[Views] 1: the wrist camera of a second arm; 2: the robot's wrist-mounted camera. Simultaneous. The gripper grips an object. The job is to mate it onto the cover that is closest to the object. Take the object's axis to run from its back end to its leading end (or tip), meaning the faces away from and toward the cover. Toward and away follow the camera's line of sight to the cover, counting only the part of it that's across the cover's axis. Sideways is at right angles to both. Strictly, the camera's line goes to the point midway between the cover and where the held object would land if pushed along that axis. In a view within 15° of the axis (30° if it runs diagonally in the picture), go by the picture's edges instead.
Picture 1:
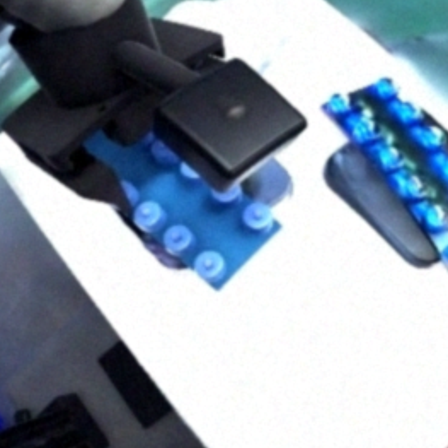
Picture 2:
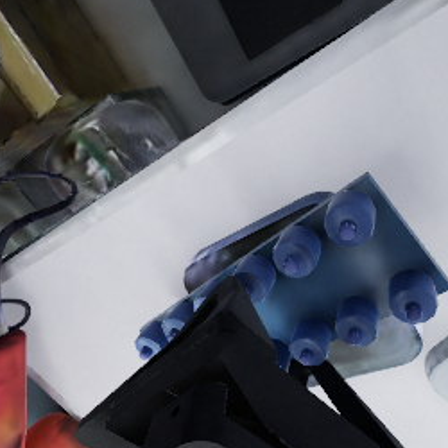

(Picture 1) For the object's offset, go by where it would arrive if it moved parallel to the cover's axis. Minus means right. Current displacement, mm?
20.7 mm

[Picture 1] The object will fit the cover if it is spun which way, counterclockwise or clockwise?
clockwise

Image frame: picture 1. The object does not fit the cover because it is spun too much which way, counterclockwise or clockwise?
counterclockwise

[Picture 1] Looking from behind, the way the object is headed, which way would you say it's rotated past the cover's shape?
Counterclockwise.

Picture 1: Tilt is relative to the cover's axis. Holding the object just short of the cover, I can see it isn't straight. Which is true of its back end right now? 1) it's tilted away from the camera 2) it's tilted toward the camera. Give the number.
2

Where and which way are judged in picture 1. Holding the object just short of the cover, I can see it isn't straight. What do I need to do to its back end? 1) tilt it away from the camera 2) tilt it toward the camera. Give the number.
1

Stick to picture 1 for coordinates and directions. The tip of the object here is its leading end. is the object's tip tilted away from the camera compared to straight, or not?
yes

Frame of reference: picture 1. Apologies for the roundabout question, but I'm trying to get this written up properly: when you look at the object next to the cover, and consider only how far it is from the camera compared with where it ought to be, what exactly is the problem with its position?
It's too close to the camera
